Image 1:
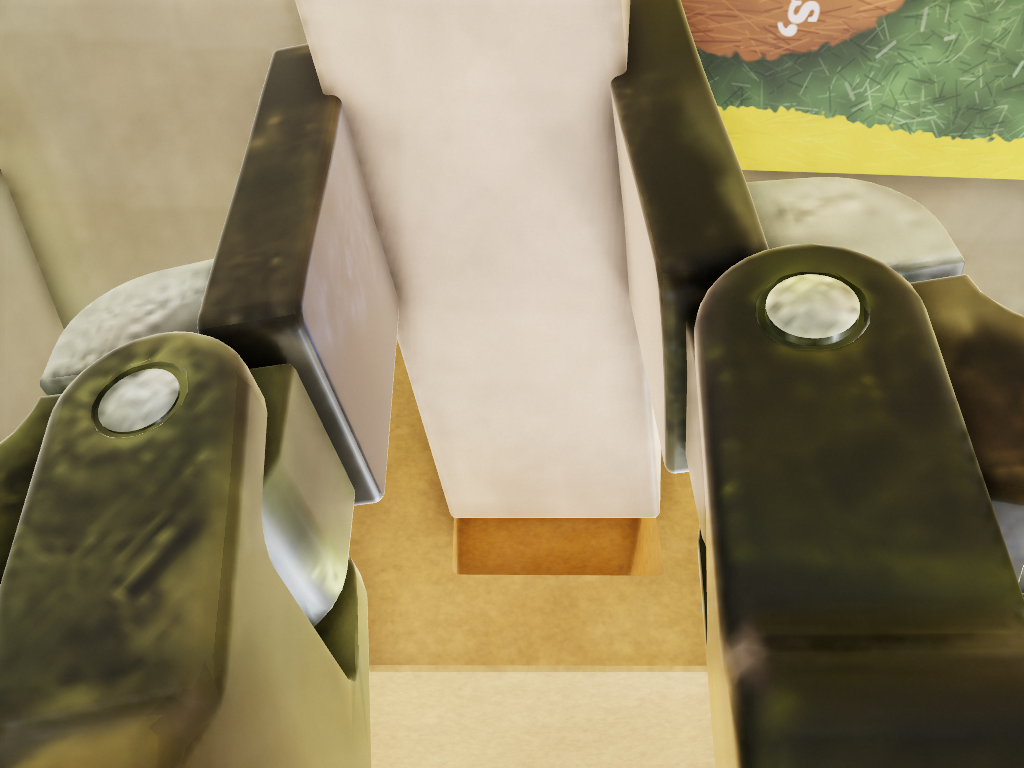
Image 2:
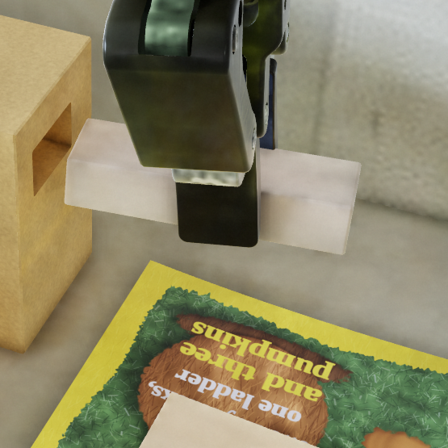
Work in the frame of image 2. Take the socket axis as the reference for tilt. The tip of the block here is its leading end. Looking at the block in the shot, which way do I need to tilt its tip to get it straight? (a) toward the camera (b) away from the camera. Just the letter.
b
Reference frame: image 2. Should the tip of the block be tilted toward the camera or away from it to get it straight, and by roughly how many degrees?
Away from the camera, 10°
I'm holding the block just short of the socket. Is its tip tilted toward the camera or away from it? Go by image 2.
Toward the camera.
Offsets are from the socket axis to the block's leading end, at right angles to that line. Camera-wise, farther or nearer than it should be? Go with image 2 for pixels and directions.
Farther
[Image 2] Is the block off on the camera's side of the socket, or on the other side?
the other side
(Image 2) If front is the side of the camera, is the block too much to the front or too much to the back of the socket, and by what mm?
Too much to the back, 1 mm.
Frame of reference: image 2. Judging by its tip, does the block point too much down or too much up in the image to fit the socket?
down
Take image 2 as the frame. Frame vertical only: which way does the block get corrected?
Toward the top
